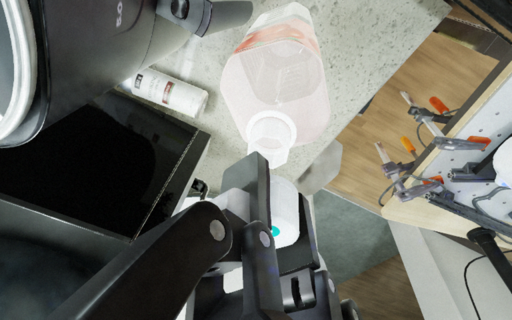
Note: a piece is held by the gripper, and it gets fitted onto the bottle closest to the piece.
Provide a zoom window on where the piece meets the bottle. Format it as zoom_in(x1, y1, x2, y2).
zoom_in(190, 120, 330, 260)
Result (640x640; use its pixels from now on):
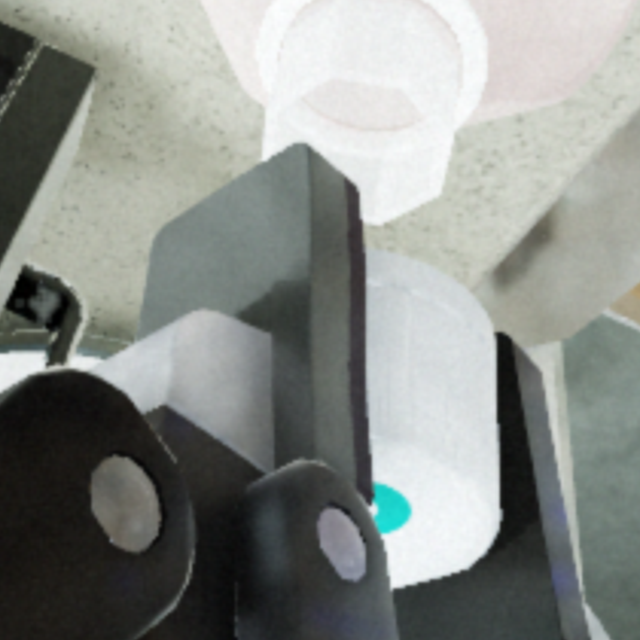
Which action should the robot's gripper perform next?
Swing the piece's back end 2° left and 5° to the near side, pivoting on its leading end. Shift the piece 2.2 mm left and 3.5 mm to the near side. Then push it straight on.
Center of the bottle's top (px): (354, 151)
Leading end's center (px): (347, 342)
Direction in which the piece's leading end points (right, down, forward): [0.10, -0.70, 0.71]
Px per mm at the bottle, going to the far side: 6.2
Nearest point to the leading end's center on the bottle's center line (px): (330, 317)
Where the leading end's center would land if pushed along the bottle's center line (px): (368, 174)
